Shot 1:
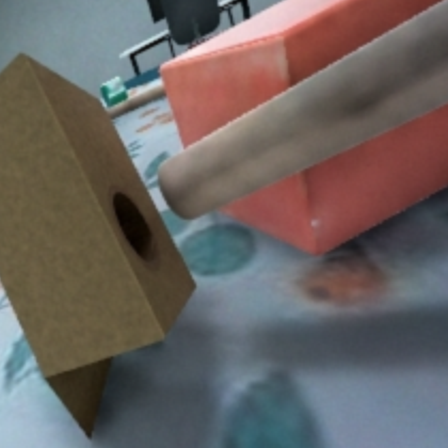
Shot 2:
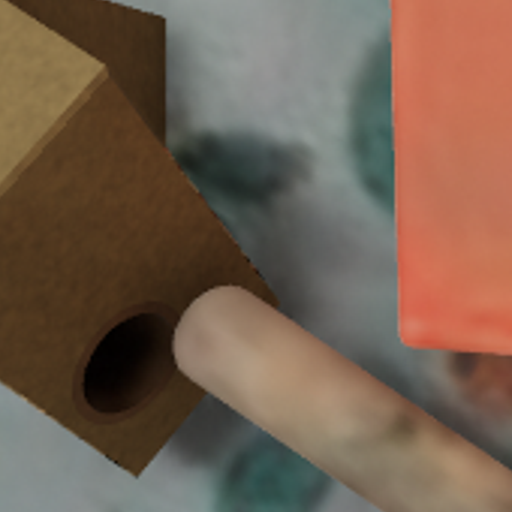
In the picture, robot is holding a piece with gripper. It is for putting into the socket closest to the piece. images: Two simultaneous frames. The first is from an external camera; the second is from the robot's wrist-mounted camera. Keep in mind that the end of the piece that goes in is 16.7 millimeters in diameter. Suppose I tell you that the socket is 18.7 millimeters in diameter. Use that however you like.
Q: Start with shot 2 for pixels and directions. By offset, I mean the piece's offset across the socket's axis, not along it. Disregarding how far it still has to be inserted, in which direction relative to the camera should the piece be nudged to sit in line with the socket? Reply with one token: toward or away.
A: away
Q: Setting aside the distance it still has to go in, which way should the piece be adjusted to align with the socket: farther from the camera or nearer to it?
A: Farther
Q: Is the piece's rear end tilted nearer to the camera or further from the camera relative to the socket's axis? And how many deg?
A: 1° further
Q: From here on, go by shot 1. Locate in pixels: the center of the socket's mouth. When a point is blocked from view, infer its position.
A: (135, 226)
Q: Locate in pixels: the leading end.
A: (164, 197)
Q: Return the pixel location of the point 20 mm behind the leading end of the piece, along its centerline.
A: (243, 157)
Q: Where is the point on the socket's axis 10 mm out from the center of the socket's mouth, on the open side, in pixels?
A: (174, 206)
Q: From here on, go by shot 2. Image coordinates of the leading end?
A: (197, 319)
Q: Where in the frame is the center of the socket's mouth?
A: (130, 364)
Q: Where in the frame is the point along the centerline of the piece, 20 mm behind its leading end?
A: (297, 388)
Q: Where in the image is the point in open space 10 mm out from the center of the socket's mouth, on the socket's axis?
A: (178, 397)
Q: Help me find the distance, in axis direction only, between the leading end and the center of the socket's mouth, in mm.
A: 6.6
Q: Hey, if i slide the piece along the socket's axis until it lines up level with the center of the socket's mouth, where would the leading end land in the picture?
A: (165, 298)
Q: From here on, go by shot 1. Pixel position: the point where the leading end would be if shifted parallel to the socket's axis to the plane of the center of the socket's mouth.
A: (142, 209)
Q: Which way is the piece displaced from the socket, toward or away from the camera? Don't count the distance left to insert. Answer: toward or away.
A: away
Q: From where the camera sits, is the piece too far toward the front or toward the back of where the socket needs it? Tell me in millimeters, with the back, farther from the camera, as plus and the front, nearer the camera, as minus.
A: +11.9 mm
